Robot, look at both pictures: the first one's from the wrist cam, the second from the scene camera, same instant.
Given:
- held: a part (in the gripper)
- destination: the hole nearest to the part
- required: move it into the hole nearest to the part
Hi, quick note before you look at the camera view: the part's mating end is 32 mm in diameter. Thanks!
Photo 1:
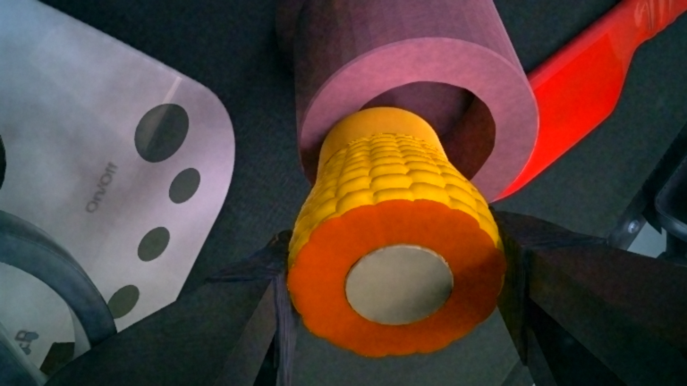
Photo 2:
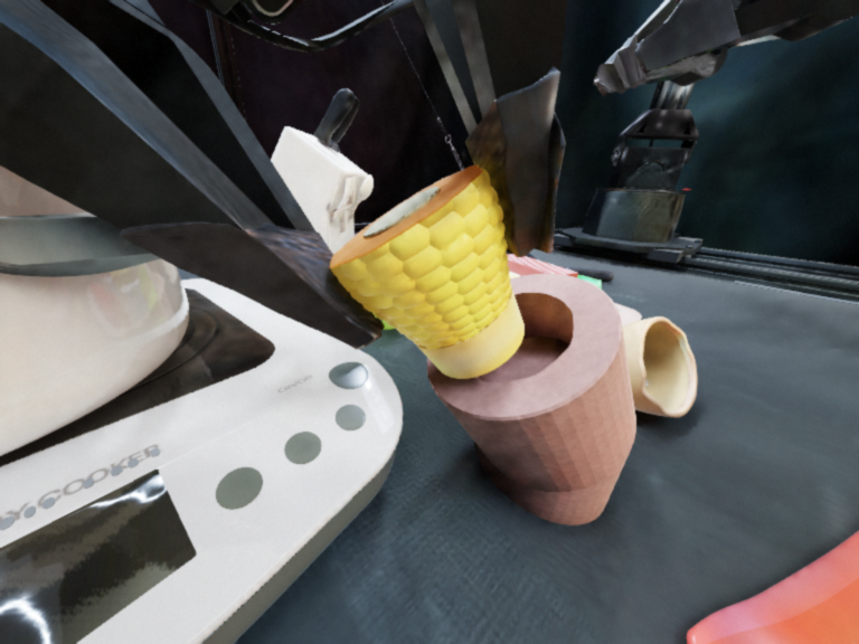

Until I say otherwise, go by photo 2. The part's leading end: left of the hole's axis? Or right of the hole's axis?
Left
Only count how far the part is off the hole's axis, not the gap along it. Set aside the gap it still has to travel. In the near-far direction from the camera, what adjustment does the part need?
Move it farther from the camera.
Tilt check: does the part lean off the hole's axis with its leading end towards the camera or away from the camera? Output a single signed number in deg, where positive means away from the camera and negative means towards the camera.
-5
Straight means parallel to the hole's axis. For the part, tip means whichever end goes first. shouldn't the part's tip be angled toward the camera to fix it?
no
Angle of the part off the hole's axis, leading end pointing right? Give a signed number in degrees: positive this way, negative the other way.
1
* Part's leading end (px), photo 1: (380, 158)
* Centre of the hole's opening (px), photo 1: (419, 144)
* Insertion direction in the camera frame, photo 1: [-0.07, -0.67, 0.74]
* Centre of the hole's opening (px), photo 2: (509, 332)
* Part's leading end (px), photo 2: (478, 342)
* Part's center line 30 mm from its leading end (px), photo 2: (422, 249)
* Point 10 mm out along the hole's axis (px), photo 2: (496, 306)
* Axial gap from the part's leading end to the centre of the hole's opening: 2.3 mm
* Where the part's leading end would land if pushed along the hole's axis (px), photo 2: (481, 348)
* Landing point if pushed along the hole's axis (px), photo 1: (379, 151)
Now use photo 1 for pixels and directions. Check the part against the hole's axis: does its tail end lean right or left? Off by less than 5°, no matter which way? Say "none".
none
